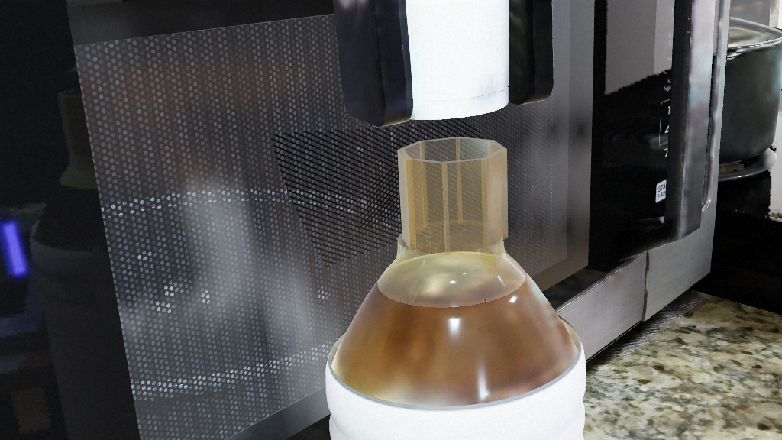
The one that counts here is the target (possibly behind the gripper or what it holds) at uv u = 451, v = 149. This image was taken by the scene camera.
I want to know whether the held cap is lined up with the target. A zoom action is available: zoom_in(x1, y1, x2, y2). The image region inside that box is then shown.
zoom_in(290, 0, 530, 240)
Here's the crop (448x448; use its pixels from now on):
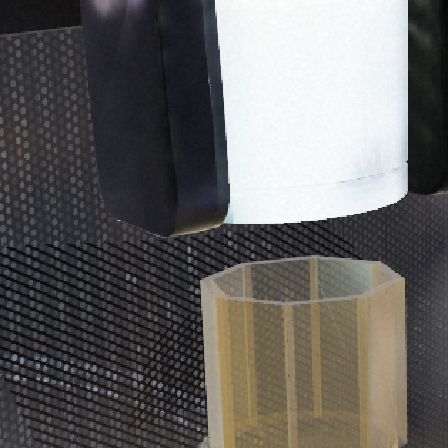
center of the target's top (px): [301, 279]
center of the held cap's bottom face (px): [282, 197]
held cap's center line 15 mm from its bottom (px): [276, 73]
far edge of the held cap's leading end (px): [282, 173]
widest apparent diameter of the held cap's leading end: 247 px
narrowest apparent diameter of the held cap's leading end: 50 px
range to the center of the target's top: 18.9 cm
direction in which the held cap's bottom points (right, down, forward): [0.07, 0.94, 0.33]
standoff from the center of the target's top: 9.8 mm
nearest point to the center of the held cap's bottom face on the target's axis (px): [298, 200]
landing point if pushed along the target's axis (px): [285, 275]
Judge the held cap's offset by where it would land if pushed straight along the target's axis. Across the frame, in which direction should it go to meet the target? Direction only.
right
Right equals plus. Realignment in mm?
2.0 mm
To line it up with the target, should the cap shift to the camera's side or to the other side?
the camera's side
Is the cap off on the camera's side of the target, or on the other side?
the other side
